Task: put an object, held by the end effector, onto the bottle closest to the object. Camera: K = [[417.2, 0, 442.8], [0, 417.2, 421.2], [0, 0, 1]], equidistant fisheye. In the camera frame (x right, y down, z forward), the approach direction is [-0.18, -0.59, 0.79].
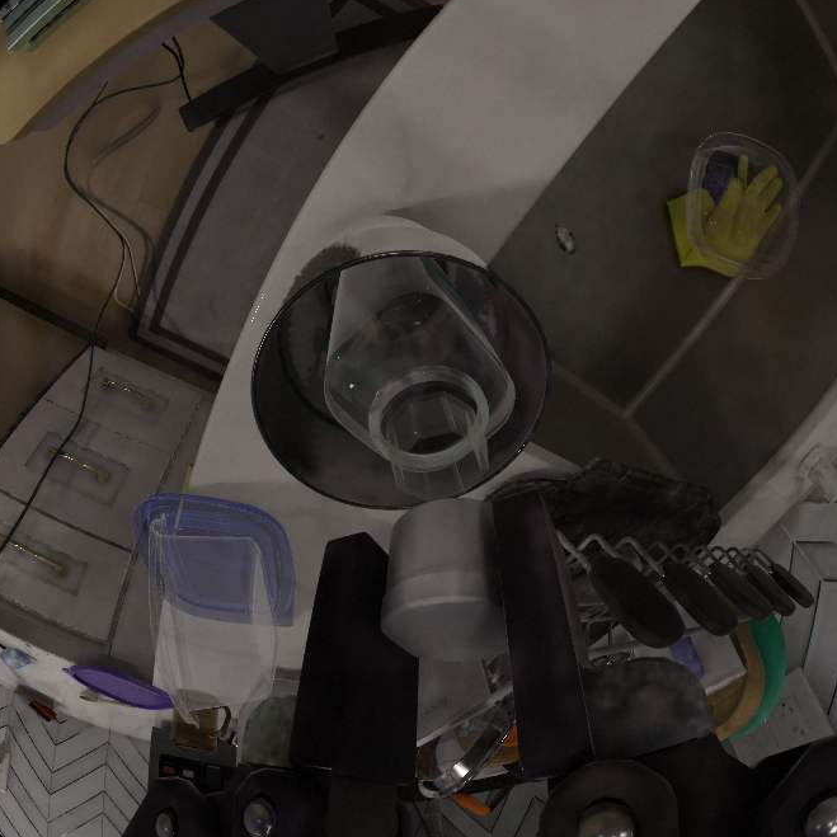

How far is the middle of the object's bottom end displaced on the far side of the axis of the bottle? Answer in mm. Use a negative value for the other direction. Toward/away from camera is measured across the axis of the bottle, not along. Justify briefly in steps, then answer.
Leading end at (455, 540), bottle at (441, 466)
Gap along the axis ≈ 9.0 mm
Pushed straight on, it lands at (446, 504)
Its miss has a component of 37.7 px further from the camera
Scale that way ≈ 3.72 px/mm
Offset = 37.7 / 3.72 = 10.1 mm
Answer: 10.1

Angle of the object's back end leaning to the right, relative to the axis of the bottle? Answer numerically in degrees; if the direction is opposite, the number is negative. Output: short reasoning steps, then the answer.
Leading end at (455, 540)
10 mm back along its center line: (456, 588)
If it were straight, that would be at (467, 587)
The difference has a component of 10.6 px to the left
At about 6.15 px/mm, that's 10.6 / 6.15 = 1.7 mm
Its back end leans asin(1.7 / 10) = 10° that way, so its leading end points to the right
Answer: -10

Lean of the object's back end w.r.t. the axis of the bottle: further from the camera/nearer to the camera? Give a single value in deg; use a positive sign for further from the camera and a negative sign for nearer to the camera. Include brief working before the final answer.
If it were straight, the object would be seen about 54° from end-on
It's seen about 52° from end-on
Its back end leans 54 - 52 = 2° nearer to the camera, so its leading end points further from the camera
Answer: -2

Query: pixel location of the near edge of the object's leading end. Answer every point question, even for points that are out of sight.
(444, 497)

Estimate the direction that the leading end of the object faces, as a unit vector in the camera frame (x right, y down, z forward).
[0.00, -0.59, 0.81]
